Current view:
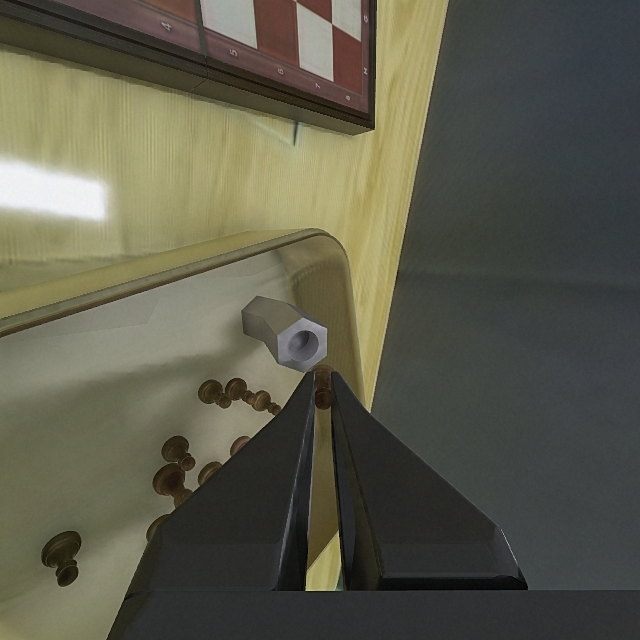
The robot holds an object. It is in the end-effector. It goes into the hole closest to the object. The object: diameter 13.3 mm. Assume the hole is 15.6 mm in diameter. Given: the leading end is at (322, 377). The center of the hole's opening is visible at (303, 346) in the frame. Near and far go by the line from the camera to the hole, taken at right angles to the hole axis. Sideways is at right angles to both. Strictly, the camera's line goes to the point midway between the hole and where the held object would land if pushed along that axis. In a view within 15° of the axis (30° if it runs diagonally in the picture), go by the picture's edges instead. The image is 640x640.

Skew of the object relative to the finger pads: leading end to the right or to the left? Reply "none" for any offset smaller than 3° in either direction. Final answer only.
none

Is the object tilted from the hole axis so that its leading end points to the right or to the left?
Right

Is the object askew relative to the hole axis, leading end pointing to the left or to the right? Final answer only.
Right

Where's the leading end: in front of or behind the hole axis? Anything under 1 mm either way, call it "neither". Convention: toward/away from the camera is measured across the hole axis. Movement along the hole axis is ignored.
Behind

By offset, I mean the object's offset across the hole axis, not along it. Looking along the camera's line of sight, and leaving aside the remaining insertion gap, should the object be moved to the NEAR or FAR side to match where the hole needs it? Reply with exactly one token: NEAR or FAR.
NEAR

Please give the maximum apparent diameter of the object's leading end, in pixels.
30 px

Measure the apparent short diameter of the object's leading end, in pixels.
27 px

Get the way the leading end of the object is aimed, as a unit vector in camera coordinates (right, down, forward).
[0.01, -0.33, 0.94]

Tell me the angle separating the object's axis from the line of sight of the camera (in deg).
30°

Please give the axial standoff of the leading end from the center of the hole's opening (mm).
16 mm

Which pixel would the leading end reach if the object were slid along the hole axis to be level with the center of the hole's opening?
(308, 361)

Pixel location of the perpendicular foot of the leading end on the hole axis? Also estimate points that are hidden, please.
(316, 360)

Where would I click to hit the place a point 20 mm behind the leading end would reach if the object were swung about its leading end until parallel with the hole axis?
(343, 402)
